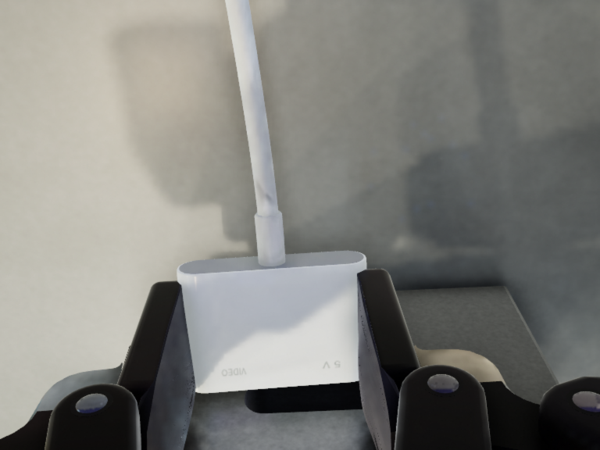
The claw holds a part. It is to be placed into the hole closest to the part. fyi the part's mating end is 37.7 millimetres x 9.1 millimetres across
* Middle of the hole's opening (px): (335,393)
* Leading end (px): (278,377)
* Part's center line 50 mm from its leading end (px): (265,142)
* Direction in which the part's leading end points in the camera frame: [0.04, 0.96, 0.29]
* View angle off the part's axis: 60.6°
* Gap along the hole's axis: 5 mm
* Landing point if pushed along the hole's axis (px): (280,396)
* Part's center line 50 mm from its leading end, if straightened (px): (262,154)

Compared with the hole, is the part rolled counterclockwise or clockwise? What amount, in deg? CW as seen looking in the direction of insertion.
Counterclockwise, 3.8°

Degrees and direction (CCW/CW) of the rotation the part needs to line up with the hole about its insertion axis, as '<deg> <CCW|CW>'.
3.8 CW

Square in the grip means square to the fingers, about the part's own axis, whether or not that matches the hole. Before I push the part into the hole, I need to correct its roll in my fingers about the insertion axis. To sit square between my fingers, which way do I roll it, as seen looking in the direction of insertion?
Clockwise

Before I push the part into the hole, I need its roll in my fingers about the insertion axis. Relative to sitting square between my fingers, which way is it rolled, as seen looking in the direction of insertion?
Counterclockwise

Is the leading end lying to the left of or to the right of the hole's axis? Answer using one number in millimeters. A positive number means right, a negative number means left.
-12

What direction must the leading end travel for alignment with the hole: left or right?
Right

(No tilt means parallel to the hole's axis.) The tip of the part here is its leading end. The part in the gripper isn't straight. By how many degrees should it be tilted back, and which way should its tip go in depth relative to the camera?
9.6°, tip away from the camera
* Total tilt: 9.7°
